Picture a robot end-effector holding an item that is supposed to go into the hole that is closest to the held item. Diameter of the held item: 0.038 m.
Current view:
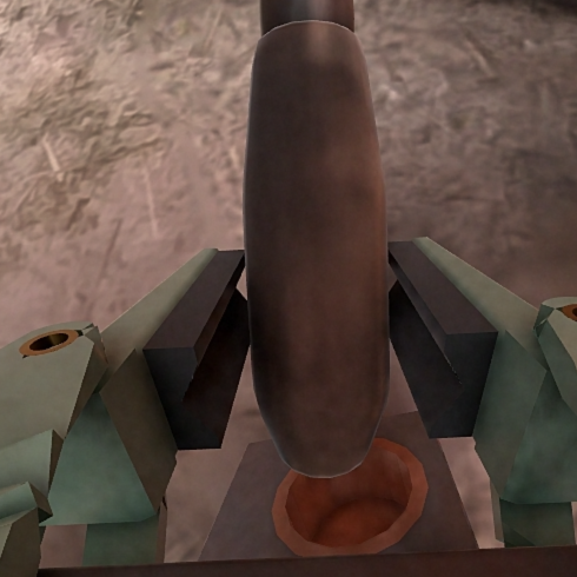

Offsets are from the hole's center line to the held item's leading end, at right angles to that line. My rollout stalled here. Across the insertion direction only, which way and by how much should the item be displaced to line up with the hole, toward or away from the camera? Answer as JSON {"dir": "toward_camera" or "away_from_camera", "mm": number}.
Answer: {"dir": "toward_camera", "mm": 0.9}
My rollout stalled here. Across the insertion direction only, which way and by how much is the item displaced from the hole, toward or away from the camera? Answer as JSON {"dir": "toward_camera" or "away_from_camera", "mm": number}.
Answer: {"dir": "away_from_camera", "mm": 0.9}
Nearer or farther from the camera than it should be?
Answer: farther
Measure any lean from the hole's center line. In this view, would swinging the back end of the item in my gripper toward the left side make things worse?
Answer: No
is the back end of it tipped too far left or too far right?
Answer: right
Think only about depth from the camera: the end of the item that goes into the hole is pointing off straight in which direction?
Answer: Away from the camera
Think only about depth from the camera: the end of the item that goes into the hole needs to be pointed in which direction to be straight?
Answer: Toward the camera
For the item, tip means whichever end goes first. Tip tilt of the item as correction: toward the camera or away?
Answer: As correction, the tip should be tilted 4.1° toward the camera.
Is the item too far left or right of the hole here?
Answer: left
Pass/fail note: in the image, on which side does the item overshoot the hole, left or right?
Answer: Left
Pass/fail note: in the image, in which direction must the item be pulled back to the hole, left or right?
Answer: Right
